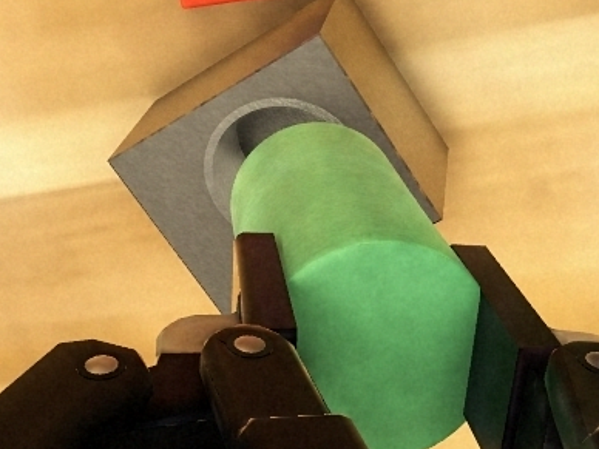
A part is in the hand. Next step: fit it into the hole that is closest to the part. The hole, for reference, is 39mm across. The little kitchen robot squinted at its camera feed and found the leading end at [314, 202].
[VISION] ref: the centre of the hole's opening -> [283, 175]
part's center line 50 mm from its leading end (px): [349, 293]
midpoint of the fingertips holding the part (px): [354, 287]
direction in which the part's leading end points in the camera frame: [0.00, -0.33, 0.94]
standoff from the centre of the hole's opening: 33 mm
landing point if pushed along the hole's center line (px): [333, 144]
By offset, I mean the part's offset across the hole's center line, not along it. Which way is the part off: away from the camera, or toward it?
toward
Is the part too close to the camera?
Yes.
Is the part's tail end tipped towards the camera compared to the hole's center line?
yes
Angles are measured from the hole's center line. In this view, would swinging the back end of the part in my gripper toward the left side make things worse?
No
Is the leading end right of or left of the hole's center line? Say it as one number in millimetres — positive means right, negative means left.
9
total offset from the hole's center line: 16 mm
